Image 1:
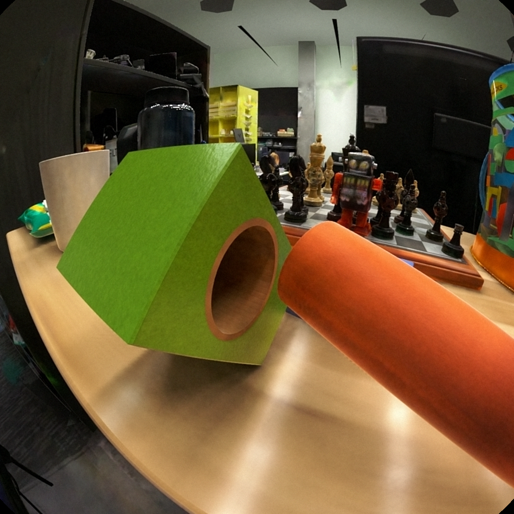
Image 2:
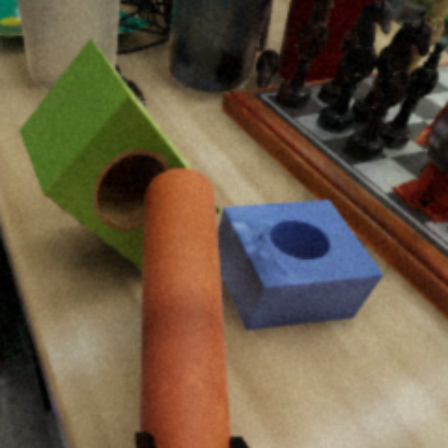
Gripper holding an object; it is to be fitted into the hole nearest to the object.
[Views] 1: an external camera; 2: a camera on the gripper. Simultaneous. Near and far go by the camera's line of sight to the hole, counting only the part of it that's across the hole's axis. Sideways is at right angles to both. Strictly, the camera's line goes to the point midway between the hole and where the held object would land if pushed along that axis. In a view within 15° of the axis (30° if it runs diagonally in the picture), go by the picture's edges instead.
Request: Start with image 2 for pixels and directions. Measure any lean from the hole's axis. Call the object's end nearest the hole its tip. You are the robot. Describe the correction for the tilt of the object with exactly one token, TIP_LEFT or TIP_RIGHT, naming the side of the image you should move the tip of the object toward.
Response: TIP_LEFT

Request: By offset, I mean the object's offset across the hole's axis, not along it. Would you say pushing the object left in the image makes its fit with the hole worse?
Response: No
